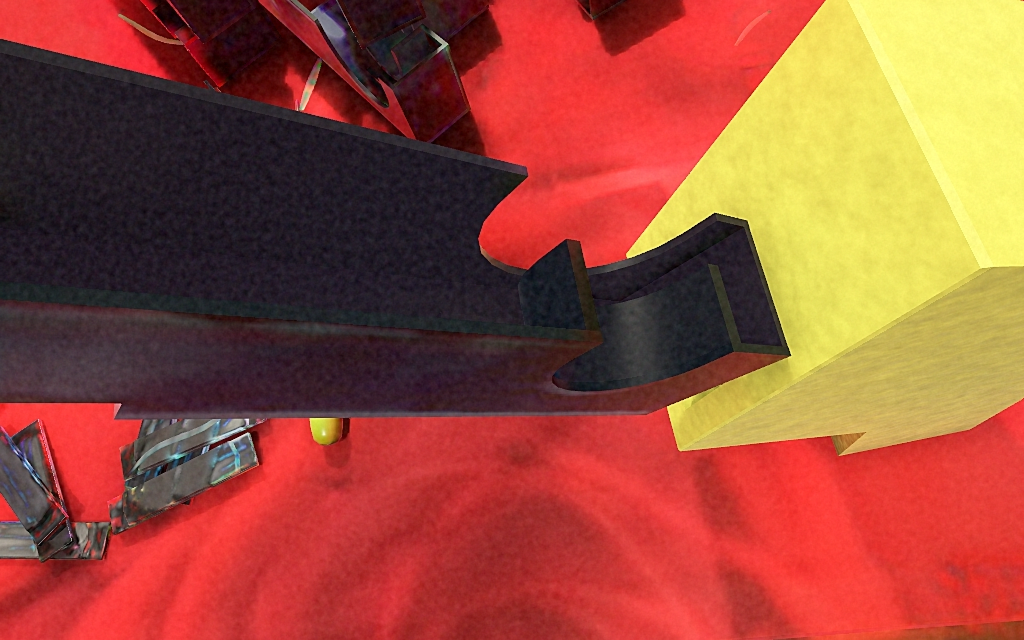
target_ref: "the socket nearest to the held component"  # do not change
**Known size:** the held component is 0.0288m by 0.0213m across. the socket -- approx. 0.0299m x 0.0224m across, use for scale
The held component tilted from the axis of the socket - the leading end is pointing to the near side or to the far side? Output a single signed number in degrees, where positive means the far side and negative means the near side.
17
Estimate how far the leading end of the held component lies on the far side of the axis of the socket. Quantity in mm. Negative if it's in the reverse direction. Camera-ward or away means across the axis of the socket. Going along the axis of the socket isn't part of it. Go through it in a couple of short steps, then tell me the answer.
Leading end at [693, 323], socket at [709, 319]
Gap along the axis ≈ 8.9 mm
Pushed straight in, it lands at [741, 321]
Its miss has a component of 31.3 px to the near side
Scale that way ≈ 3.57 px/mm
Offset = 31.3 / 3.57 = 8.8 mm
Answer: -8.8
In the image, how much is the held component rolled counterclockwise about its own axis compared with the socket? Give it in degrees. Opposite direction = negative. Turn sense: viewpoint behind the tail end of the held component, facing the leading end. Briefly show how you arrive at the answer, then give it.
Across its leading end, its midline runs from [676, 263] to [711, 388]
Matched to the socket, that would run from [674, 265] to [714, 387]
So it's rolled about 3° clockwise
Answer: -3
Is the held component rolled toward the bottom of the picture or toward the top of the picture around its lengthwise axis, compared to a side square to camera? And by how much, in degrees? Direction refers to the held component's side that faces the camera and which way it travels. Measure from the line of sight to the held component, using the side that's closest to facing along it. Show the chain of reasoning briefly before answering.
Across its leading end, its midline runs from [676, 263] to [711, 388]
Square to the camera, that would run from [700, 256] to [686, 391]
So it's rolled about 27° toward the top of the picture
Answer: 27° up
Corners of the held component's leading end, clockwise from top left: [617, 299], [747, 220], [791, 355], [645, 415]
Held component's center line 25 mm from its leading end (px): [571, 311]
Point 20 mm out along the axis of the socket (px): [604, 323]
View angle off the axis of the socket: 56°
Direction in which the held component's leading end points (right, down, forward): [0.81, 0.07, 0.58]
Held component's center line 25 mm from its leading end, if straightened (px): [544, 329]
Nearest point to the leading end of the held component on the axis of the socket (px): [664, 321]
